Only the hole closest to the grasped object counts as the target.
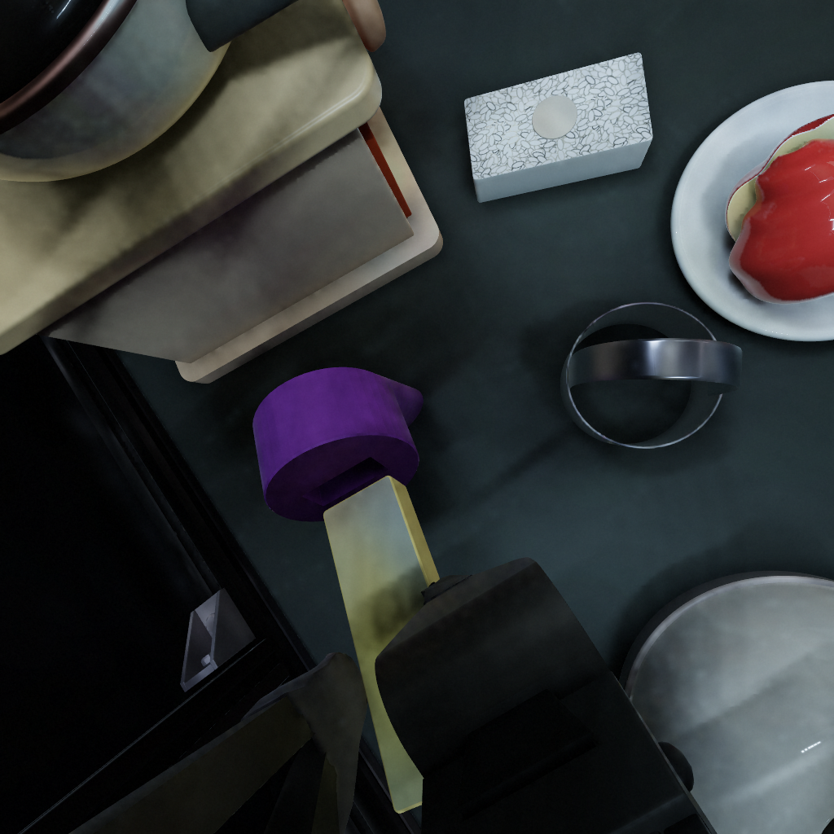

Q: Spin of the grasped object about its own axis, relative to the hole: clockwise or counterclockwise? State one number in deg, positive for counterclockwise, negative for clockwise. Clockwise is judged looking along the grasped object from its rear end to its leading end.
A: 0

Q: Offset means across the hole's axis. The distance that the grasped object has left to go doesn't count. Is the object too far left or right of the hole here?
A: right

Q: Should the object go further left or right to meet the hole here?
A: left

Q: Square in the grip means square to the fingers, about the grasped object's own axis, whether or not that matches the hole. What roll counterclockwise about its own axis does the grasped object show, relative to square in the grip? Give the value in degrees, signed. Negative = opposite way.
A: +5

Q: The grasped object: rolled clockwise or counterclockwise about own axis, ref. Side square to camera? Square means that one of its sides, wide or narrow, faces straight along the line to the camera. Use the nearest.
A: counterclockwise

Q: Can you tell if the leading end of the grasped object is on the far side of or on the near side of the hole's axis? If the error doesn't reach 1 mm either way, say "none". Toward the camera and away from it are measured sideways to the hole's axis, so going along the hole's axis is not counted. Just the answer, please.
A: near side

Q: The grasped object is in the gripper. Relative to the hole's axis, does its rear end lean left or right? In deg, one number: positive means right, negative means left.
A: 0
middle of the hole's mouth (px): (345, 482)
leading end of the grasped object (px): (364, 497)
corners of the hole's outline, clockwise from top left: (301, 496), (370, 456), (388, 469), (323, 506)
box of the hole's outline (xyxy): [301, 456, 388, 506]
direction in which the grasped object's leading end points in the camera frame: [-0.33, -0.76, 0.56]

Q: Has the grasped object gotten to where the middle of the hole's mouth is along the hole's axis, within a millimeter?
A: no
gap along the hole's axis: 9.1 mm
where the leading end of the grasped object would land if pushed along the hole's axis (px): (356, 473)
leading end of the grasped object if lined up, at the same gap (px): (352, 506)
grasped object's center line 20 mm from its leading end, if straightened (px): (381, 556)
